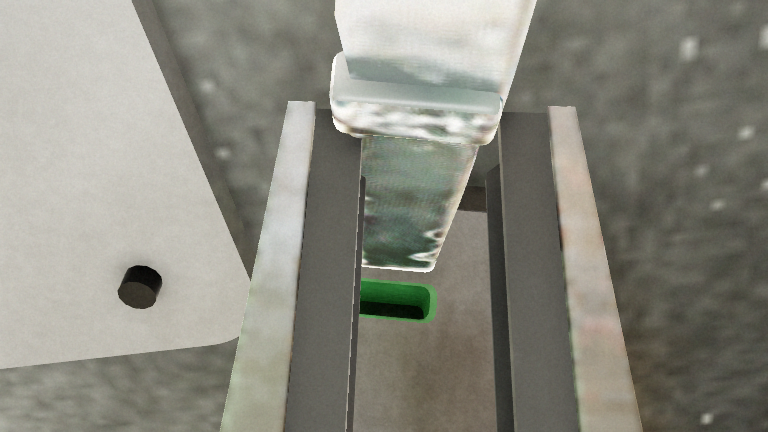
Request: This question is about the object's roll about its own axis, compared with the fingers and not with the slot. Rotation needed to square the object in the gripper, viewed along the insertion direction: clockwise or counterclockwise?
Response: Counterclockwise
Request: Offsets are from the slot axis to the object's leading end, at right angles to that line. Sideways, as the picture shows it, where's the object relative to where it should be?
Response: Too far right
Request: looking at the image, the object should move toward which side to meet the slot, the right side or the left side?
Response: the left side
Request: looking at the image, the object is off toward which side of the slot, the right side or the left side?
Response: the right side
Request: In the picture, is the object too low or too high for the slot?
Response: It's too high in the picture.
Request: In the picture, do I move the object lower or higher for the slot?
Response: Move it lower in the picture.
